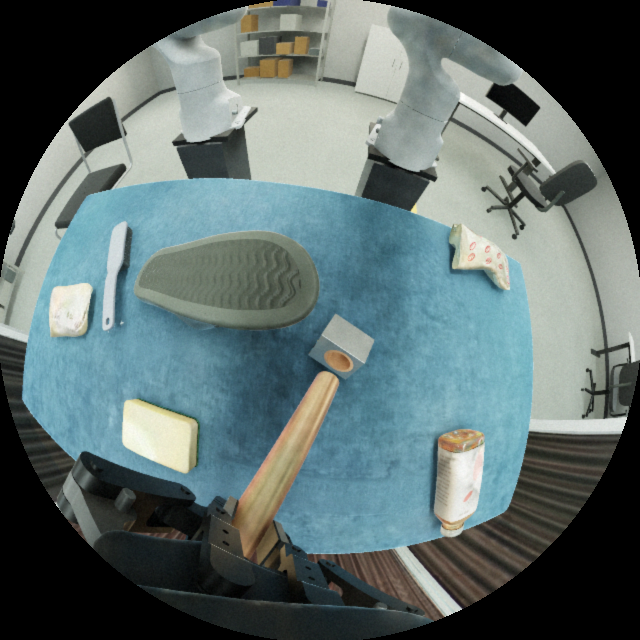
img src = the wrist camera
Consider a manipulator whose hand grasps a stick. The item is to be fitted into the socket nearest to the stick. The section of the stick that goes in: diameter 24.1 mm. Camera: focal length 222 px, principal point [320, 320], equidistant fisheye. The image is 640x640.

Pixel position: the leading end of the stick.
[327, 380]

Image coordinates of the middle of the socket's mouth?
[338, 361]

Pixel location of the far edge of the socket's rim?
[335, 367]

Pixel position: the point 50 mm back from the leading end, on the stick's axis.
[307, 419]

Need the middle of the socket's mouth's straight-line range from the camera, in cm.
23.7 cm

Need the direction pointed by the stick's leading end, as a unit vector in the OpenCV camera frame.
[0.36, -0.46, 0.81]

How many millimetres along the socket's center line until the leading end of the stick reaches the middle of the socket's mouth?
29 mm

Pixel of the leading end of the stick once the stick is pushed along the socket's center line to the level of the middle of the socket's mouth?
[339, 359]

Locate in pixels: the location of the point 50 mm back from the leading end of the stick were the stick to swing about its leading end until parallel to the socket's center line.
[303, 423]

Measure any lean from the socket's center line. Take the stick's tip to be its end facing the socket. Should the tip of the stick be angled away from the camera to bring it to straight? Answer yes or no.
no

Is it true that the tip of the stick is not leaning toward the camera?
Yes

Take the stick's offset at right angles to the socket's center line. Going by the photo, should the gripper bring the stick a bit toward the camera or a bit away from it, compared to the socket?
A bit away from the camera, 5 mm.

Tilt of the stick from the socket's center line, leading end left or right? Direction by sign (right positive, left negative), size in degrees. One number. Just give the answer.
-2

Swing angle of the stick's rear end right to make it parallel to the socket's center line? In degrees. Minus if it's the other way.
-2
